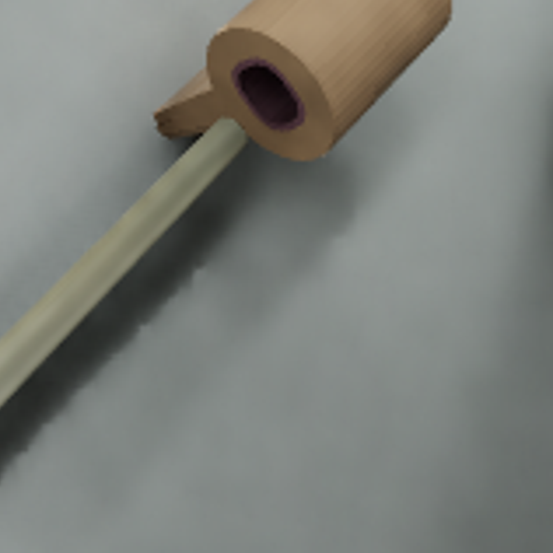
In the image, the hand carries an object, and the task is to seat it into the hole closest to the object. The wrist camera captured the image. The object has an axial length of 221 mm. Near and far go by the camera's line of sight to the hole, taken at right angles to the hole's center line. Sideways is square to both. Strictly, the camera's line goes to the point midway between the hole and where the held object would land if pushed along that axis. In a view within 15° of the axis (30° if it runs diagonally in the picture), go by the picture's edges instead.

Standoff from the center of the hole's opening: 1 mm
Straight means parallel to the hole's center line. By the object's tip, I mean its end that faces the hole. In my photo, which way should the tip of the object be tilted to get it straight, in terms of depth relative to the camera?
Away from the camera
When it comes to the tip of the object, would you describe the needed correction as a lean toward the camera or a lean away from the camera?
Away
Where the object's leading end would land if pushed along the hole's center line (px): [243, 121]
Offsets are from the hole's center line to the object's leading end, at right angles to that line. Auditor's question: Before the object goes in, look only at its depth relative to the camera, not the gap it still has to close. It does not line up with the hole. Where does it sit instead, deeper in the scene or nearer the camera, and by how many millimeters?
Deeper in the scene, 7 mm
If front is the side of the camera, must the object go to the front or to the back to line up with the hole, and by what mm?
To the front, 7 mm.
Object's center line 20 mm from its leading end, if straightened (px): [118, 243]
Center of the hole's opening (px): [268, 94]
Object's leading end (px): [236, 128]
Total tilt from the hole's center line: 4.3°
